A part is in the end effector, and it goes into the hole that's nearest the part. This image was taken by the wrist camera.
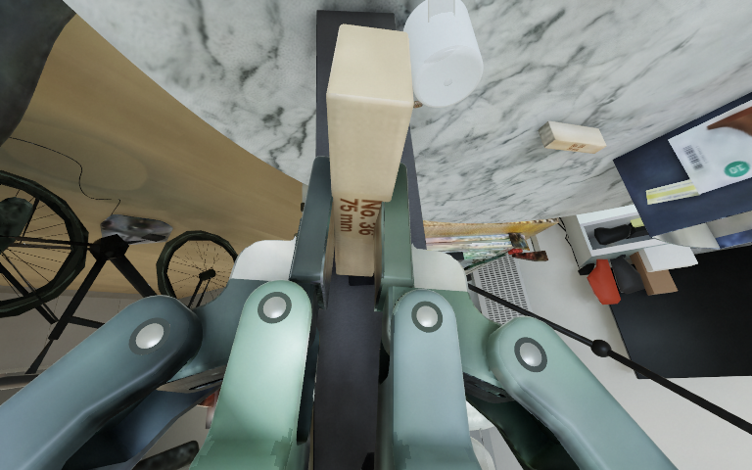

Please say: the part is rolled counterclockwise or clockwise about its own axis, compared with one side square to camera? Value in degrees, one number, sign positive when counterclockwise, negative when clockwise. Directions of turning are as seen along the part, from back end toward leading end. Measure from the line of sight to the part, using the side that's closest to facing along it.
1
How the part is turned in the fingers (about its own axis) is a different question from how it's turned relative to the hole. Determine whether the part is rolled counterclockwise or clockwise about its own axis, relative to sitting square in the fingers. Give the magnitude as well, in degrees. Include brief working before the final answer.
Across its leading end, its midline runs from (338, 247) to (373, 249)
Square in the fingers, that would run from (338, 247) to (373, 249)
So it's rolled about 0°
Answer: 0°
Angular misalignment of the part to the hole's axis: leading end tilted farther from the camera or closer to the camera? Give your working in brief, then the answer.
If it were straight, the part would be seen about 18° from end-on
It's seen about 28° from end-on
Its back end leans 28 - 18 = 10° farther from the camera, so its leading end points closer to the camera
Answer: Closer
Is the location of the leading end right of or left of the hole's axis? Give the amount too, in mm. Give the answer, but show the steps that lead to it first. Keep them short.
Leading end at (356, 248), hole at (368, 252)
Gap along the axis ≈ 6.1 mm
Pushed straight in, it lands at (356, 252)
Its miss has a component of 12.0 px left
Scale that way ≈ 2.3 px/mm
Offset = 12.0 / 2.3 = 5.2 mm
Answer: Left, 5.2 mm
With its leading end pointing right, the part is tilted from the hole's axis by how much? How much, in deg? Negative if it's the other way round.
0
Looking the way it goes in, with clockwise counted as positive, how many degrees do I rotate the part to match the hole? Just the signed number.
-6
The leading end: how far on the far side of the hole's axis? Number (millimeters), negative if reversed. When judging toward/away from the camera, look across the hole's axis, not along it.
-0.6
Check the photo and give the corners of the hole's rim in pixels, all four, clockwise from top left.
(346, 223), (386, 222), (391, 283), (348, 286)
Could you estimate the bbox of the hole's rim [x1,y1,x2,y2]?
[346, 222, 391, 286]
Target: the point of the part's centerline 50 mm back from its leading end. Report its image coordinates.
(364, 158)
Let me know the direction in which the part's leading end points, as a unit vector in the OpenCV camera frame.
[-0.10, 0.51, 0.85]
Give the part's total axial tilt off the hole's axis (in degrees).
10°
